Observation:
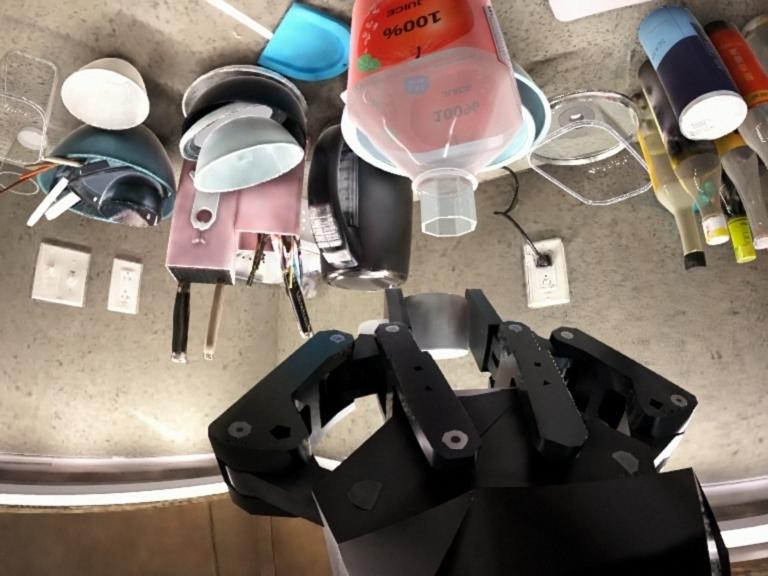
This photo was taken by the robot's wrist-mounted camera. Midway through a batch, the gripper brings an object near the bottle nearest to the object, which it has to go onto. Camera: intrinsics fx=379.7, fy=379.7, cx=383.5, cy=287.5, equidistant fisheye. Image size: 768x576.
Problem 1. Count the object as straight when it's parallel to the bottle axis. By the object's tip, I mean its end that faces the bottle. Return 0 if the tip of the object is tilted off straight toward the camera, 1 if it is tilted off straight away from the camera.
1
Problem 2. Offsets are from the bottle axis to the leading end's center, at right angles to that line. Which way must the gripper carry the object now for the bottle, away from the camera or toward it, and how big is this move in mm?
Toward the camera, 3 mm.
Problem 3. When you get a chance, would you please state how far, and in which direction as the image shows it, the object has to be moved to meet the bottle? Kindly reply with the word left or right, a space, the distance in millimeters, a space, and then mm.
right 9 mm
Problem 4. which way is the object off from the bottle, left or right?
left
